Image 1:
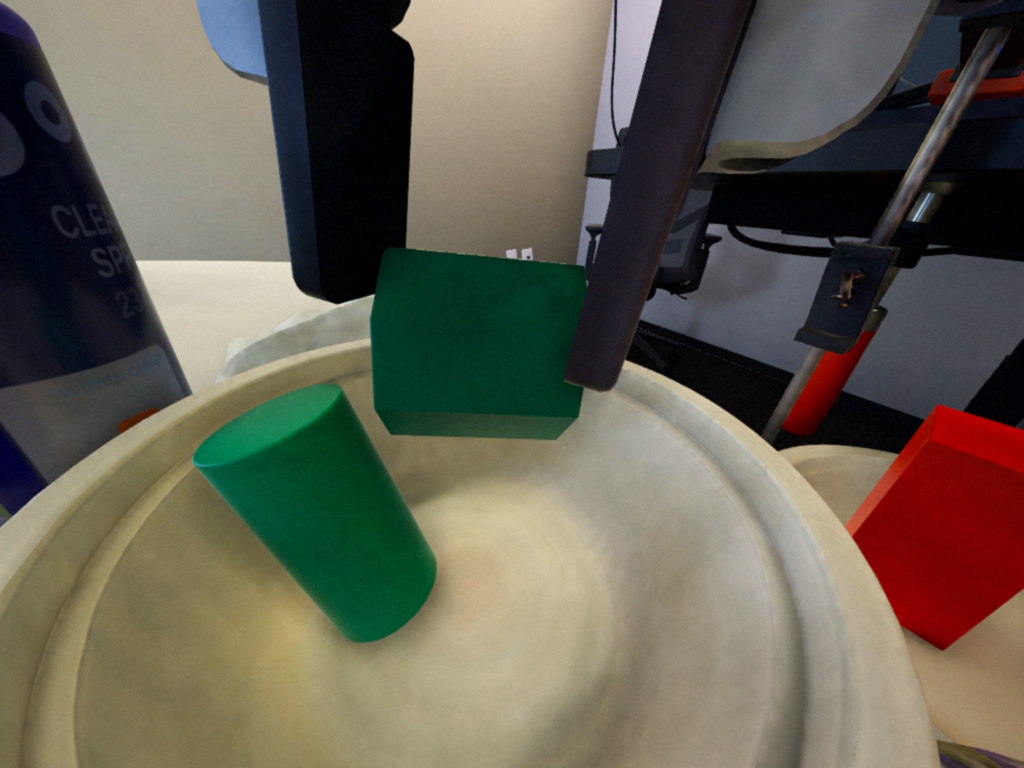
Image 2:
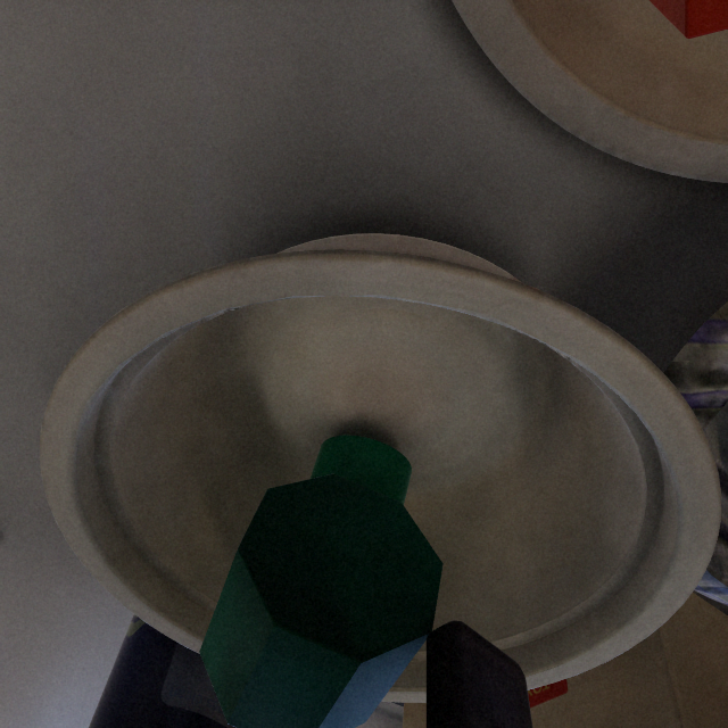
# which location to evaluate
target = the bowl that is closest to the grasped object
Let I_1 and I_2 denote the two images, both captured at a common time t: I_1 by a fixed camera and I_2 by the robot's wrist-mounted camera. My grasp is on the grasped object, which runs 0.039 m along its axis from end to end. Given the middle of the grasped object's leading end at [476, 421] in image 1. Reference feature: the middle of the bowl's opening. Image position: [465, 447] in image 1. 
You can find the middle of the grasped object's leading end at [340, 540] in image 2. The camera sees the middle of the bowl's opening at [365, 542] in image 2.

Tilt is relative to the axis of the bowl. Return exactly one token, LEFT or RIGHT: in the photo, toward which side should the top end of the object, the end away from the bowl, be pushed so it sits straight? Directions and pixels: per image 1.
LEFT
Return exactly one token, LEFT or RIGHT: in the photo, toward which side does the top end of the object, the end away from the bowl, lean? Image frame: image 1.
RIGHT
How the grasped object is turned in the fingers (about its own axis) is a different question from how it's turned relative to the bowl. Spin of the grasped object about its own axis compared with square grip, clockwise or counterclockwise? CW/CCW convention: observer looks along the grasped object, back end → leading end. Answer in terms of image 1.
counterclockwise
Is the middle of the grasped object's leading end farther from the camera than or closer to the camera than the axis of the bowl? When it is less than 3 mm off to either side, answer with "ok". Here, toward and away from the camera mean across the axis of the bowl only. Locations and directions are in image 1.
farther
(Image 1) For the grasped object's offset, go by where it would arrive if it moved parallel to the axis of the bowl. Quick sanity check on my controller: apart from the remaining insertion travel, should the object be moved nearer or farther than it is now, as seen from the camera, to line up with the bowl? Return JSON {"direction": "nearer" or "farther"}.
{"direction": "nearer"}
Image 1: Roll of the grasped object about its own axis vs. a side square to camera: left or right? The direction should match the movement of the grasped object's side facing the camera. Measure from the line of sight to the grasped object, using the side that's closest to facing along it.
right
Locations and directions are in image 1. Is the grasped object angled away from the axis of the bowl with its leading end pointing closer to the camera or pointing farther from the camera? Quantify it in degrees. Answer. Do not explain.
8 degrees closer
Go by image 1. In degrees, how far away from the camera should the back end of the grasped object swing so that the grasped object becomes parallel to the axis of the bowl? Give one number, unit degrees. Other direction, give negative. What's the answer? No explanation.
-8
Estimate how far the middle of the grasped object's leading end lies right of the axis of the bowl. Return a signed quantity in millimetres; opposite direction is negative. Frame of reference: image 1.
2.5
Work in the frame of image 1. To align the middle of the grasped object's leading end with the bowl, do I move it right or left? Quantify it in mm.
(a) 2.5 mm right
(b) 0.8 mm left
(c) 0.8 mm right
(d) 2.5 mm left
d
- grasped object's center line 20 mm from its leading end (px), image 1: [481, 342]
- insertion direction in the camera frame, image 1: [-0.06, 0.88, 0.48]
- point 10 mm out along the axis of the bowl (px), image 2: [360, 579]
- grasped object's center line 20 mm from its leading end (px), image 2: [316, 612]
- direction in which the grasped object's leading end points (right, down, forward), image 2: [0.22, -0.53, 0.82]
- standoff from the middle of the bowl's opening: 3.0 mm
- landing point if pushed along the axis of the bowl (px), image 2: [342, 529]
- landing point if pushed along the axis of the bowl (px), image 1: [475, 431]
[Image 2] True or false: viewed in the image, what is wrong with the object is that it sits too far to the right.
False
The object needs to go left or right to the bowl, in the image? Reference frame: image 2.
Right
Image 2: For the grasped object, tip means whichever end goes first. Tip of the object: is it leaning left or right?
Right.
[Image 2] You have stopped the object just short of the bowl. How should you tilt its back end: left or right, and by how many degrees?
Right, 7°
